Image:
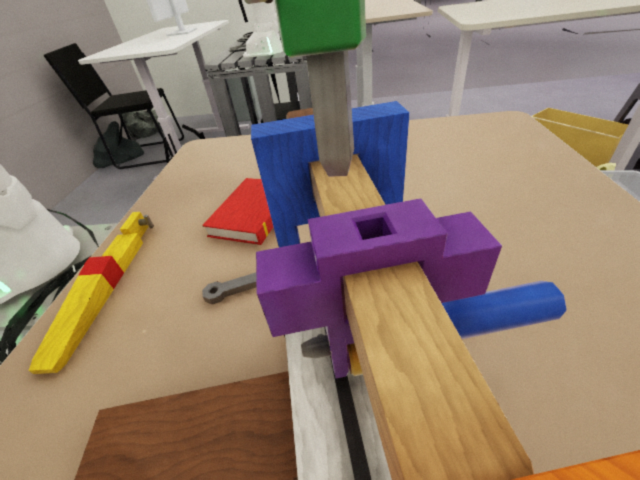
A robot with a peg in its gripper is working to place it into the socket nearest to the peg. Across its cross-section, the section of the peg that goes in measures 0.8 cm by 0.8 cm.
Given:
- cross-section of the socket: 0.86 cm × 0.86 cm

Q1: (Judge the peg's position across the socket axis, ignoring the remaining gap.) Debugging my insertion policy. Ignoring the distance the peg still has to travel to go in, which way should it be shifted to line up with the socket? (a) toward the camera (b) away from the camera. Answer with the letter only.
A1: a

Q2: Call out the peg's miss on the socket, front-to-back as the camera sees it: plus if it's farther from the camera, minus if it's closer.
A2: +2.7 mm

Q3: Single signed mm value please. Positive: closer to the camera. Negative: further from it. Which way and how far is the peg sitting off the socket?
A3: -2.7

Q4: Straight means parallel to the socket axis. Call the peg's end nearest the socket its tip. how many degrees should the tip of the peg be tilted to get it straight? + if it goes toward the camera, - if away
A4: -7.1°

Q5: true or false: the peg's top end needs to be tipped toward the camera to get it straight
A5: true

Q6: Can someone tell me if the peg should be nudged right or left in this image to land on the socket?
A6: It should be nudged right.

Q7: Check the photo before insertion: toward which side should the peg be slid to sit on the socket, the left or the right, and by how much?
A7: The right, 8.8 mm

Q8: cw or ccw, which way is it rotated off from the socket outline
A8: cw
